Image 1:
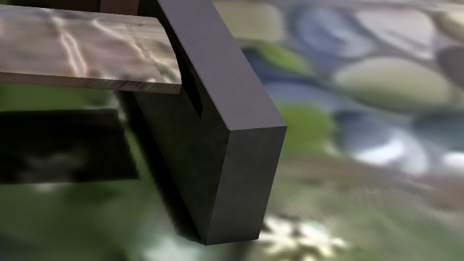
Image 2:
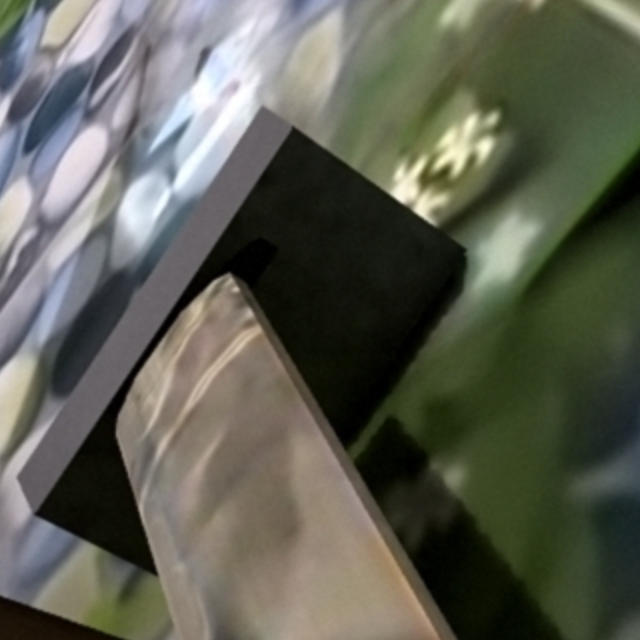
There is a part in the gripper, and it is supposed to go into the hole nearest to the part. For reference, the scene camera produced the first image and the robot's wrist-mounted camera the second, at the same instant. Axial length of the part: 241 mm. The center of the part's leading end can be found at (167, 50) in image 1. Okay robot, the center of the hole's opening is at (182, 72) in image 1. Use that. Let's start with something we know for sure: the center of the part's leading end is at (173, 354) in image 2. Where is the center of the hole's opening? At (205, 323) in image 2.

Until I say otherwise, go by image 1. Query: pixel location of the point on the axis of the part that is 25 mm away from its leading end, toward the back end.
(105, 45)

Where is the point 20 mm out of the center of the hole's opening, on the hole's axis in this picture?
(133, 75)

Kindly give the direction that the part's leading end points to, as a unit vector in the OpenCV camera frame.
[0.92, 0.04, 0.38]

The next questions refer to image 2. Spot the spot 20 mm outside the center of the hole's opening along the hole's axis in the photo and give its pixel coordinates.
(229, 351)

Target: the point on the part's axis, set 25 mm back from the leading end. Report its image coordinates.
(189, 393)

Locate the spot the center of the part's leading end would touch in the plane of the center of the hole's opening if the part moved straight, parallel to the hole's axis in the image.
(168, 348)

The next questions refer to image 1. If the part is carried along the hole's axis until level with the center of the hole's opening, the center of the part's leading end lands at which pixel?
(176, 49)

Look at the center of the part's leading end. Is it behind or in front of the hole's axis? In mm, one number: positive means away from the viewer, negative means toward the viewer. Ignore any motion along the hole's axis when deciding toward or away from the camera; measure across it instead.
+5.4

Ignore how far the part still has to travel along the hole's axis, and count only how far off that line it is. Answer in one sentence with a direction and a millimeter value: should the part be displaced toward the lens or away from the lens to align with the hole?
It should be displaced 5.4 mm toward the lens.

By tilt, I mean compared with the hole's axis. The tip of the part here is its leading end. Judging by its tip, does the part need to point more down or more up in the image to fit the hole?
up

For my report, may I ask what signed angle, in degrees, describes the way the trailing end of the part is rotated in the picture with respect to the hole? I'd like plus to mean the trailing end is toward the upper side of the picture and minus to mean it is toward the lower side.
+7°

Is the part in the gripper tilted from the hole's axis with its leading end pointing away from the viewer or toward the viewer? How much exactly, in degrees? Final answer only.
0°

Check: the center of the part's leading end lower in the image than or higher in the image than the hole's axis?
Higher

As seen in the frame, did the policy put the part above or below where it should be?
Above
